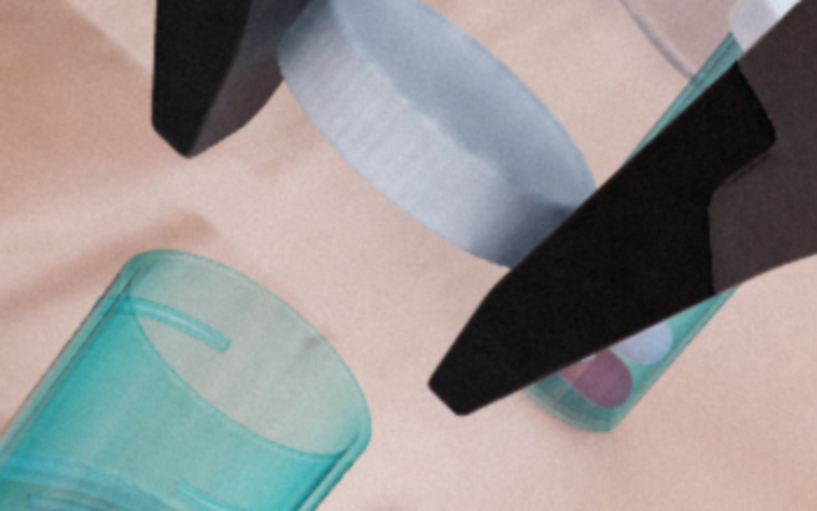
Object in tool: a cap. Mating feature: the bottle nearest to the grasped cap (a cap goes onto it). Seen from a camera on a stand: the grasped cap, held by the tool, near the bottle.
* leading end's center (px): x=412, y=152
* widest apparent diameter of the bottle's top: 305 px
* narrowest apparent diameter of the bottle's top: 132 px
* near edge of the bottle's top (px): x=206, y=407
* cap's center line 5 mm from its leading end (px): x=453, y=103
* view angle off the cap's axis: 73°
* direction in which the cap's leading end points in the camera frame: [-0.63, 0.68, 0.37]
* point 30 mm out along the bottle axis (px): x=482, y=55
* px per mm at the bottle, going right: 13.3
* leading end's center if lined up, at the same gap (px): x=373, y=194

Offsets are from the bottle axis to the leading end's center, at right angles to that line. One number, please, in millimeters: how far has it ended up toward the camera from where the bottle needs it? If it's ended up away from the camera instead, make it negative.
-11.5 mm

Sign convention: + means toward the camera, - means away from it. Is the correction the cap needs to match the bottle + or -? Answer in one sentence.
The correction is +.

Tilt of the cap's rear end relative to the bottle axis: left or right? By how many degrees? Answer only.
2° right

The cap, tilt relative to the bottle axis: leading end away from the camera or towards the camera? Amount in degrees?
4° towards

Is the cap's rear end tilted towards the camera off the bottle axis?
no
